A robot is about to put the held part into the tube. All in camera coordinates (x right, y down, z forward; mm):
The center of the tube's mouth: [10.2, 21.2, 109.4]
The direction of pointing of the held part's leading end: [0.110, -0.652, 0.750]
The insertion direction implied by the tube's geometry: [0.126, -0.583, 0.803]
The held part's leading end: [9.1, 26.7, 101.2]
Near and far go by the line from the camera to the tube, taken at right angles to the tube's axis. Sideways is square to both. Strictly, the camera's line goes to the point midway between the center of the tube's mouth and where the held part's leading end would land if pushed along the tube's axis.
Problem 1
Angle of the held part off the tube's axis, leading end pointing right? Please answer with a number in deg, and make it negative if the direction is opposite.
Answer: -0.9
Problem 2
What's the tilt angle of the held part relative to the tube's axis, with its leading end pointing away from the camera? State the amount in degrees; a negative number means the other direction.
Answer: -5.0
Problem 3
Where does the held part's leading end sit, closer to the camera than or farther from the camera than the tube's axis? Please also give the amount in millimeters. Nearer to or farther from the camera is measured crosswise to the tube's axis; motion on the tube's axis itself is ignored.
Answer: Closer, 0.4 mm
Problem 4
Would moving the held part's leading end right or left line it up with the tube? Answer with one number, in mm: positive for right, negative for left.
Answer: -0.1
